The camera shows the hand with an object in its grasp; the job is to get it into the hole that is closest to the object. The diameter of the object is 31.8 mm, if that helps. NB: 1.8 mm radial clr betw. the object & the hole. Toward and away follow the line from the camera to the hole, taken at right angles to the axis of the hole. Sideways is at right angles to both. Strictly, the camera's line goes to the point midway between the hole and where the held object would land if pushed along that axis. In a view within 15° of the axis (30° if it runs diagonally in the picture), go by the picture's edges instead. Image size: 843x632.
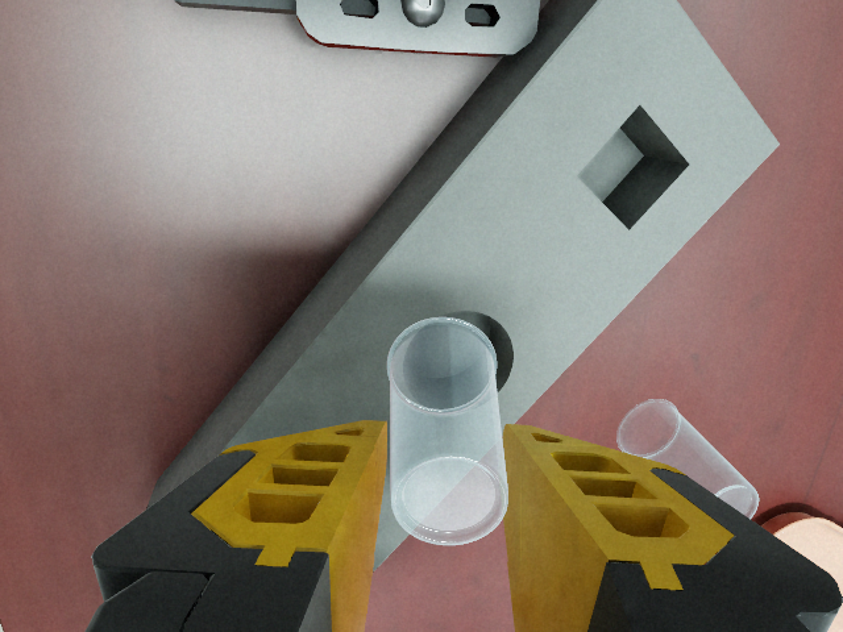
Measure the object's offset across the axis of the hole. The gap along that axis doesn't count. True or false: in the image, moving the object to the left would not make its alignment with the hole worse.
False

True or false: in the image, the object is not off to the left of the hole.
False

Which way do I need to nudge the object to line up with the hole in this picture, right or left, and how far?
Right, 4.9 mm

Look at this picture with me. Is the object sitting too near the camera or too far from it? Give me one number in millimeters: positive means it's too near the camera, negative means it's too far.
+7.6 mm

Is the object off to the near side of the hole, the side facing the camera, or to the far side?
near

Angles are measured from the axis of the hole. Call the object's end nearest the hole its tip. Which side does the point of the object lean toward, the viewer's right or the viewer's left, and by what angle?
The viewer's right, 11°
